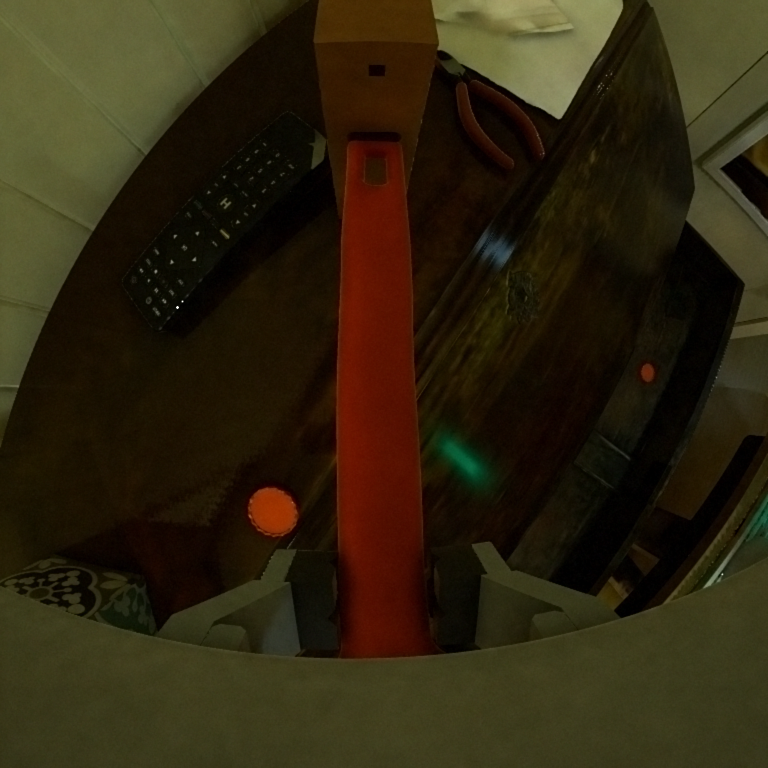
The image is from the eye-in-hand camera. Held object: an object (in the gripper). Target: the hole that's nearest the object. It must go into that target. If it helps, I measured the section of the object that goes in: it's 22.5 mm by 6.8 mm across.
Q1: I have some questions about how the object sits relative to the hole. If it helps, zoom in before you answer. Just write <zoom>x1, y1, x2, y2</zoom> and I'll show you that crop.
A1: <zoom>190, 90, 490, 390</zoom>
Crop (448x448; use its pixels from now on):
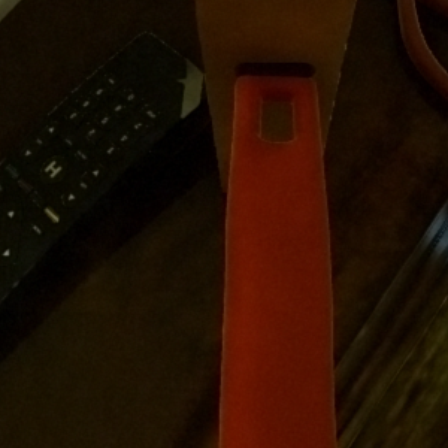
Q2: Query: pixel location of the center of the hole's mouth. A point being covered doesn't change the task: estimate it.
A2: [274, 70]
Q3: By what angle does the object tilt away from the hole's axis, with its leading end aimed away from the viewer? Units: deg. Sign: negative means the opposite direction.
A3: 22
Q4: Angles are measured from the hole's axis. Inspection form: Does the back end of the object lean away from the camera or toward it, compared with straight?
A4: The back end leans 22° toward the camera.
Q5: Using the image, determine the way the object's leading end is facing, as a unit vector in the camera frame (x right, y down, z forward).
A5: [-0.03, -0.92, 0.40]
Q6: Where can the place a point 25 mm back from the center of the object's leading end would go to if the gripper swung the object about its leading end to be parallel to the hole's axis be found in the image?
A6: [277, 156]
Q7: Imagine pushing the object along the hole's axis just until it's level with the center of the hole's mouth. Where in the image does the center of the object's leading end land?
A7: [275, 61]
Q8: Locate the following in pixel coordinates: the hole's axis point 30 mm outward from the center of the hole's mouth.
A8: [276, 155]
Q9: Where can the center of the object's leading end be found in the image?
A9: [275, 82]
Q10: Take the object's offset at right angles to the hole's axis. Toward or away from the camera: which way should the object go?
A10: Away from the camera
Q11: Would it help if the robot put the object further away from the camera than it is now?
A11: Yes
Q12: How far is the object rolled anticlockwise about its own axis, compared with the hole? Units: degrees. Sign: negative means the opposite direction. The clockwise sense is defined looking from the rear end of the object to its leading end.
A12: -2
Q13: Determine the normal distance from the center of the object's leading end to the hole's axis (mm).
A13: 4.4
